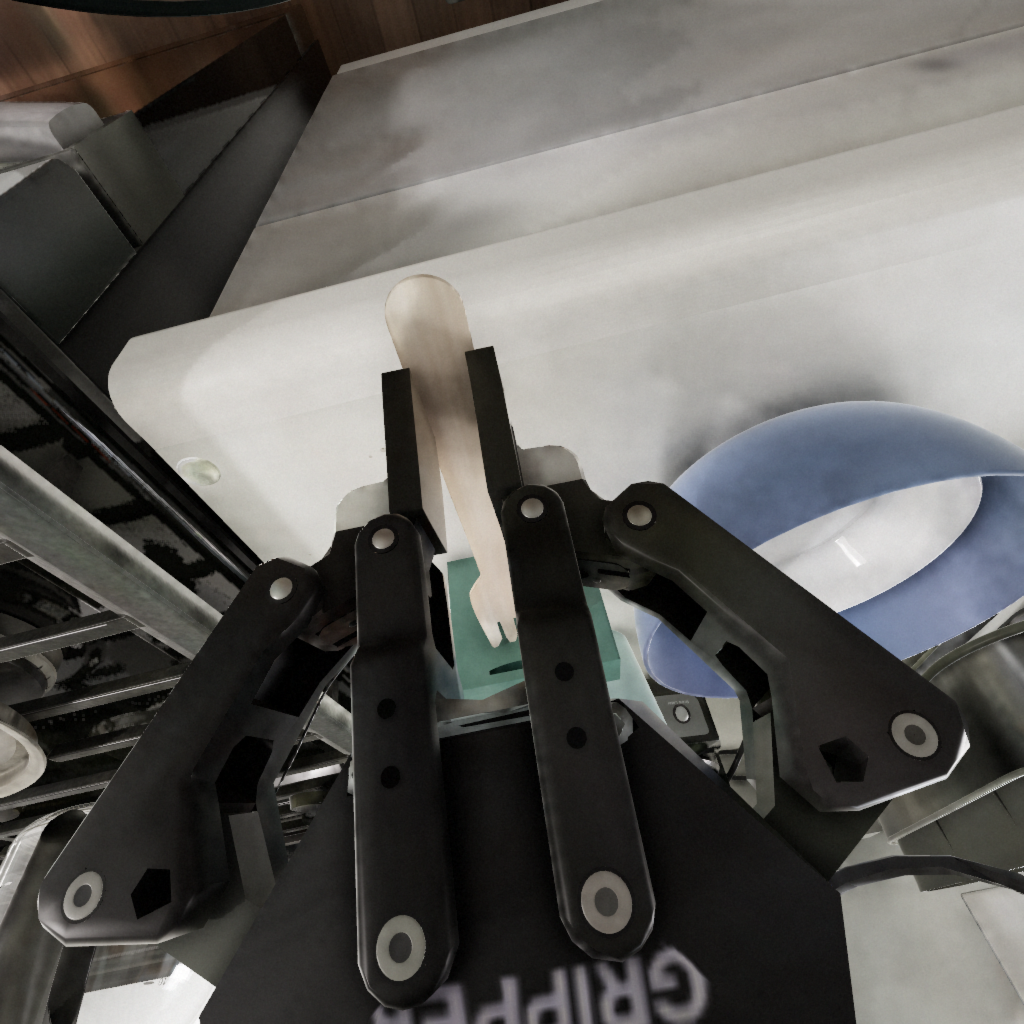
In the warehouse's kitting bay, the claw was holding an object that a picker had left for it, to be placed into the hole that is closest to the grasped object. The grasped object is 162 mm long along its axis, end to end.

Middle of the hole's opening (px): (520, 664)
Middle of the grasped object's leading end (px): (520, 639)
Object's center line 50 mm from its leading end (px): (502, 577)
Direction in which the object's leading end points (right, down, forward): [0.15, 0.64, 0.75]
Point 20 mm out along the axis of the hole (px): (514, 643)
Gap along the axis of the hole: 2.3 mm
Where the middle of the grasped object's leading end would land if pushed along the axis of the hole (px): (521, 642)
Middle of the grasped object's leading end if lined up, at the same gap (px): (520, 662)
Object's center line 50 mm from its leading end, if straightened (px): (502, 577)

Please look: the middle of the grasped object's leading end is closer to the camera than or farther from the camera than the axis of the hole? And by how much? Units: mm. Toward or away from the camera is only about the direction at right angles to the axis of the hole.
Farther, 9.9 mm

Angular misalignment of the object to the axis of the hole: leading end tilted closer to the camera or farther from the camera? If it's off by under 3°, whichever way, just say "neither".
neither

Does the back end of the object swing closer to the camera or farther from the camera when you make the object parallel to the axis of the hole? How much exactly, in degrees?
0°

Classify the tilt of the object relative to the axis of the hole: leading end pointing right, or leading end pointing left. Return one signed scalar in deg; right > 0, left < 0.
0
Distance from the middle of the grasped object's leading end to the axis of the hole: 10.4 mm
